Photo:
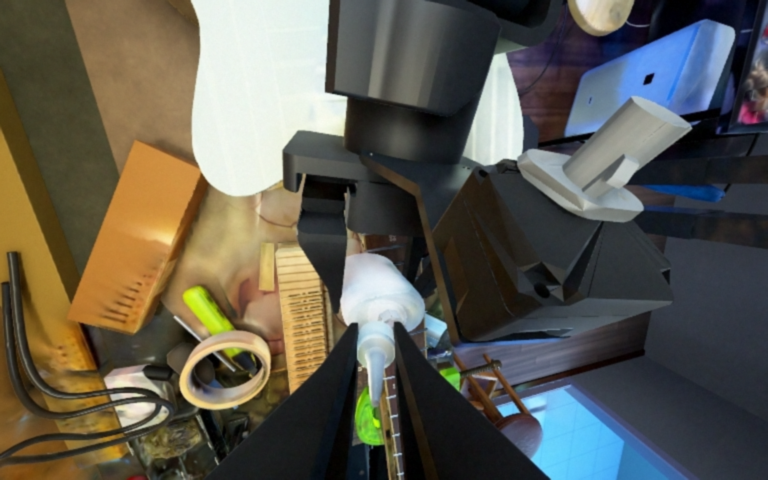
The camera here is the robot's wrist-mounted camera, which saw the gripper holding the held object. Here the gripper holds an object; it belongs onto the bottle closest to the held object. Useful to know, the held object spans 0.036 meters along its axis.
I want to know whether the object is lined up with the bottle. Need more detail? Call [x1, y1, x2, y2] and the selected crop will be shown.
[300, 300, 430, 430]
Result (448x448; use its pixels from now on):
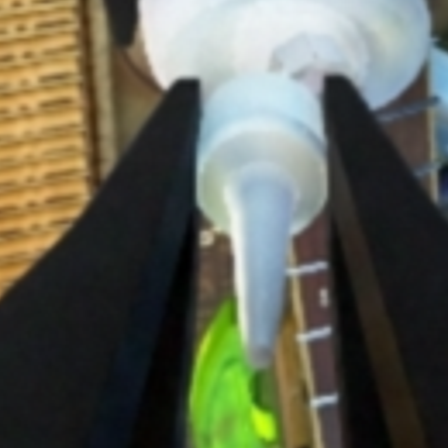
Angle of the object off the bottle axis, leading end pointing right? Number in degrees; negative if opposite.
10
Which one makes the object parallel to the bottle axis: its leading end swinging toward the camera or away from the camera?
Toward
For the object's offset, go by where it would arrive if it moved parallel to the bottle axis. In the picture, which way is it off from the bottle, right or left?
left
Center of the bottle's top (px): [321, 99]
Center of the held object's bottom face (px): [262, 131]
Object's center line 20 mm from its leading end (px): [261, 237]
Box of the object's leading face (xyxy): [198, 71, 326, 189]
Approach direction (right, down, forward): [-0.23, -0.21, 0.95]
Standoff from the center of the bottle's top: 4.9 mm
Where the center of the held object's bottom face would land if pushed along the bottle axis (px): [255, 109]
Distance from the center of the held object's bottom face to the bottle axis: 9.1 mm
